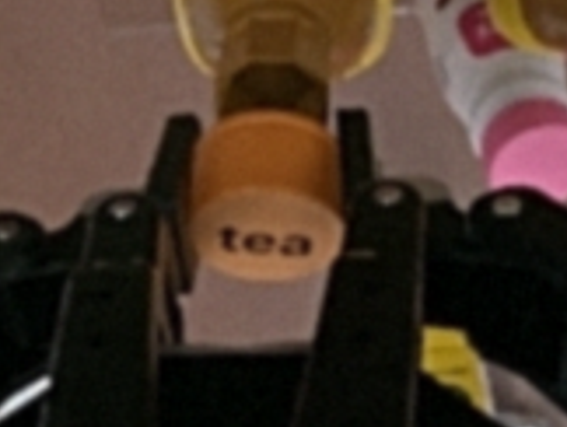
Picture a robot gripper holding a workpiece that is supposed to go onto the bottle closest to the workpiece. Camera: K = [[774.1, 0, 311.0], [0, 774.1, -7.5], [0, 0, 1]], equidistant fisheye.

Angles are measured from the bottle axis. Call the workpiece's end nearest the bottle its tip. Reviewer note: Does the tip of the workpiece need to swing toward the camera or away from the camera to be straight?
The tip needs to swing 11° away from the camera.
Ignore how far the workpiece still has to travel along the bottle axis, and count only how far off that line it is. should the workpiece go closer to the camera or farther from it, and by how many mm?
closer to the camera, 8.6 mm
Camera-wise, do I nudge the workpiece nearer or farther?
nearer
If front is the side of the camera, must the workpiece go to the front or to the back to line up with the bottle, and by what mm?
To the front, 8.6 mm.
